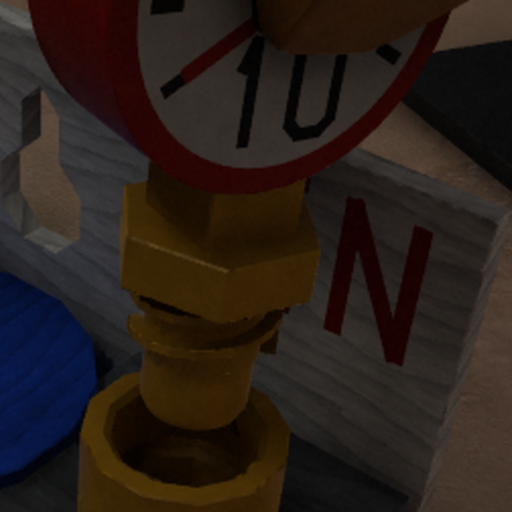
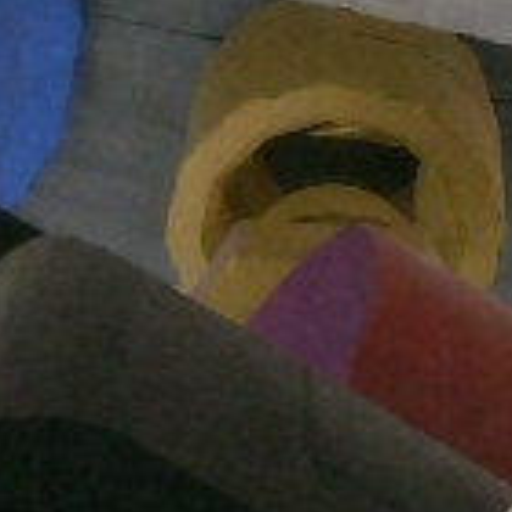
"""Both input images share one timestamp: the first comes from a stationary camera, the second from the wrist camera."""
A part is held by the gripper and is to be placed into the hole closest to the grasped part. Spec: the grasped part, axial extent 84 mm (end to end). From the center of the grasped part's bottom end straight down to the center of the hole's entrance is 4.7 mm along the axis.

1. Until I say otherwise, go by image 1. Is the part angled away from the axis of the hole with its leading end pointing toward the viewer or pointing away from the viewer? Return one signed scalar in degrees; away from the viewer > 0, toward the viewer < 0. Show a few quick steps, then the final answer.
If it were straight, the part would be seen about 50° from end-on
It's seen about 55° from end-on
Its rear end leans 55 - 50 = 5° away from the viewer, so its leading end points toward the viewer
=> -5
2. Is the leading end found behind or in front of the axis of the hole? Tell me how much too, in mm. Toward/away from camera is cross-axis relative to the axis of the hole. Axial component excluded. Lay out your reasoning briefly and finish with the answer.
Image 1: leading end at [191, 403], hole at [186, 429]
Image 2: leading end at [333, 257], hole at [333, 237]
Let g be the gap along the axis, d the offset away from image 1's camera, and s the offset to the right in image 1
s ≈ 0.4 mm
In image 1 it looks 3.8 mm out along the axis: 0.76 g + 0.66 d = 3.8
In image 2 it looks 1.7 mm out along the axis: 0.47 g - 0.8 d - 0.37 s = 1.7
Solving: g = 4.6 mm, d = 0.4 mm
=> behind, 0.4 mm
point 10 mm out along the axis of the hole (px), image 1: [191, 374]
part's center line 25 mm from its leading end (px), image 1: [215, 244]
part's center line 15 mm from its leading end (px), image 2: [328, 331]
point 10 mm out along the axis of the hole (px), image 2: [329, 292]
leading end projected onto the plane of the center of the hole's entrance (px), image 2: [335, 232]
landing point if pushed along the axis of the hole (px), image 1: [189, 428]
